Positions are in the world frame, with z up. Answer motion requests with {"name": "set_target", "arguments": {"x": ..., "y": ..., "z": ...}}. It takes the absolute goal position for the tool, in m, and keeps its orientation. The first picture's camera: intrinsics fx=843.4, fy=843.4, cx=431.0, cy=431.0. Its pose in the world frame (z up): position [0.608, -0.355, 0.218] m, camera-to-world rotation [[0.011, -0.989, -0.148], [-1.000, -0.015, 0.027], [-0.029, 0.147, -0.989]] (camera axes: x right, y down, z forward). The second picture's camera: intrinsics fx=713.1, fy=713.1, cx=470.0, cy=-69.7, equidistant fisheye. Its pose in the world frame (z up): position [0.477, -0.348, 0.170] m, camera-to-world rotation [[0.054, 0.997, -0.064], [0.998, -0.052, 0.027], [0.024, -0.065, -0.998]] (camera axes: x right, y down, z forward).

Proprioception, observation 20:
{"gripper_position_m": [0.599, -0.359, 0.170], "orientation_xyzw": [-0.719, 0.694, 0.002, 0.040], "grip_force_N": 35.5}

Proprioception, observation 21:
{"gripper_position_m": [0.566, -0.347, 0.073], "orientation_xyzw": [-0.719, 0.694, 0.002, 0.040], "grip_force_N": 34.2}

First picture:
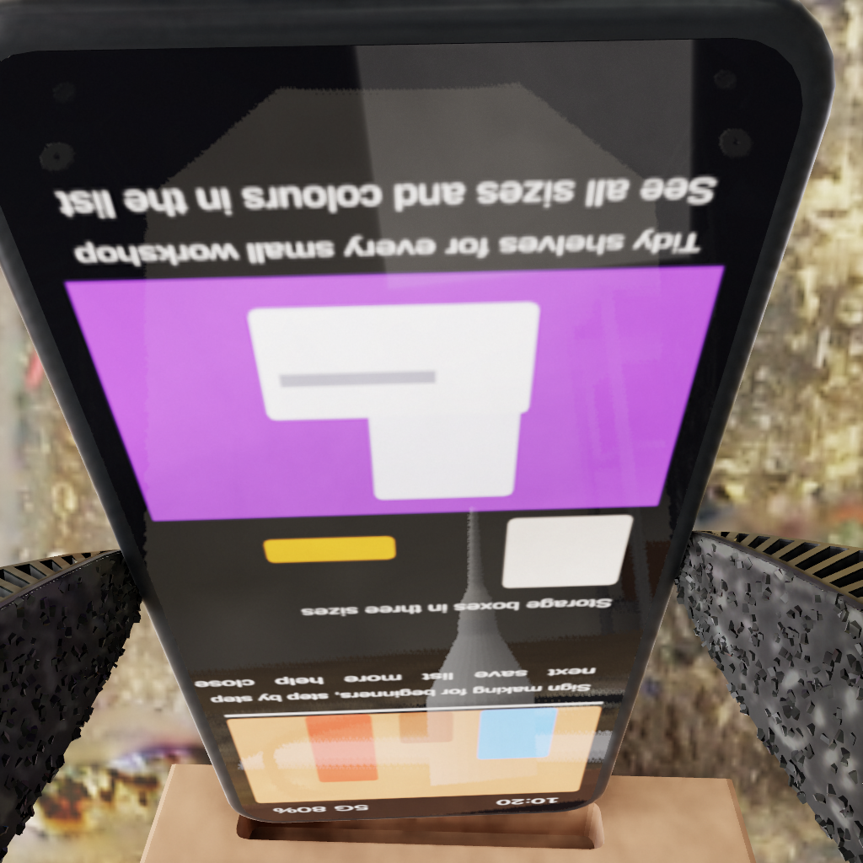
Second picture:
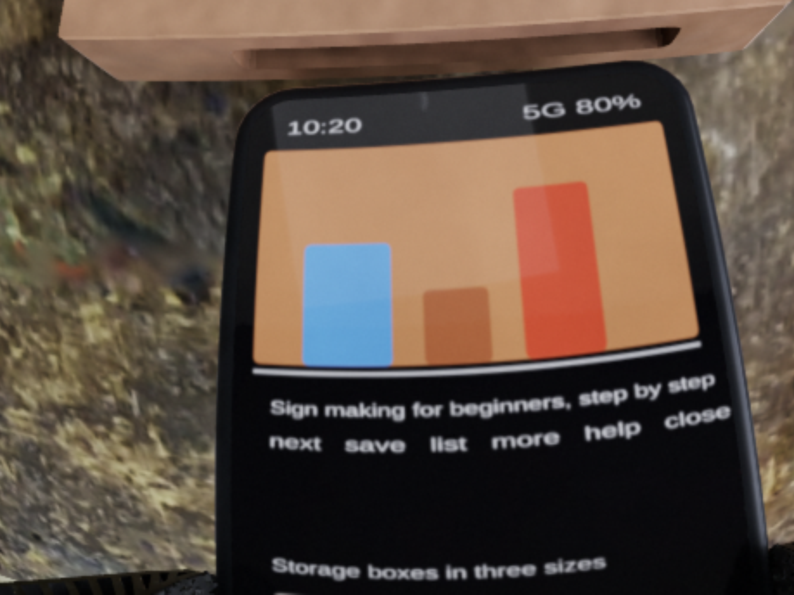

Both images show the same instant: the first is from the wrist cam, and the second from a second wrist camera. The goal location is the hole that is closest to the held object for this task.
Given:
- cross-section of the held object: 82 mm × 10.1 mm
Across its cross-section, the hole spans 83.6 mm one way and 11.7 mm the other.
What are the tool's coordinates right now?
[0.566, -0.347, 0.073]
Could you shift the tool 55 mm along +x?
{"name": "set_target", "arguments": {"x": 0.621, "y": -0.347, "z": 0.073}}
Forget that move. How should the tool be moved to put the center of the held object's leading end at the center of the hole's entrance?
{"name": "set_target", "arguments": {"x": 0.560, "y": -0.347, "z": 0.072}}
